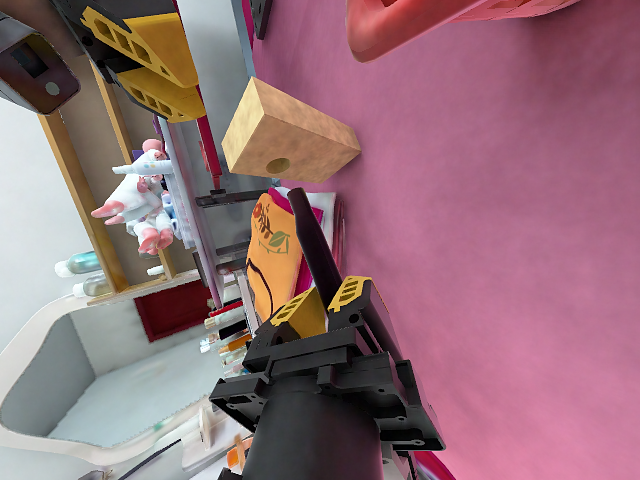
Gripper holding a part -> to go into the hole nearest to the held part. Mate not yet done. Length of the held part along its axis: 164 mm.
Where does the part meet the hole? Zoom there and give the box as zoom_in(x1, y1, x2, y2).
zoom_in(180, 140, 340, 300)
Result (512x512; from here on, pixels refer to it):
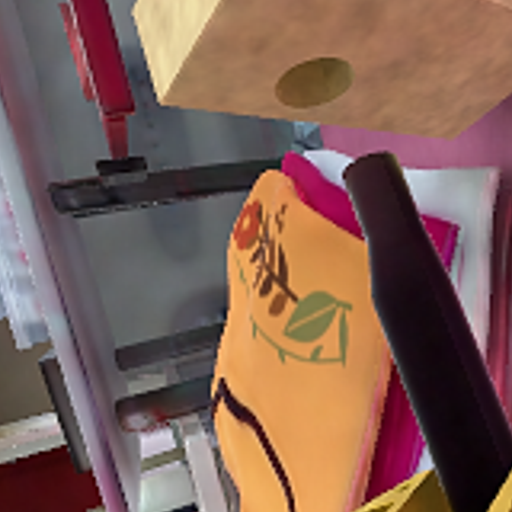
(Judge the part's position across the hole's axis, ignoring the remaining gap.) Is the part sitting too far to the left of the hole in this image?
No
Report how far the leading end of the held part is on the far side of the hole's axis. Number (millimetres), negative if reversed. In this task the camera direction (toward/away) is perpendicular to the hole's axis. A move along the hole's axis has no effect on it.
7.0
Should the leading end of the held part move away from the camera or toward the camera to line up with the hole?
Toward
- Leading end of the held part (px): (368, 164)
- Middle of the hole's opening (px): (315, 84)
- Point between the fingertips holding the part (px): (495, 470)
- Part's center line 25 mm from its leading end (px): (396, 241)
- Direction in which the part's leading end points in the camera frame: [-0.34, -0.93, 0.13]
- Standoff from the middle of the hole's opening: 25.3 mm
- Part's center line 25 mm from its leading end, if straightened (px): (395, 242)
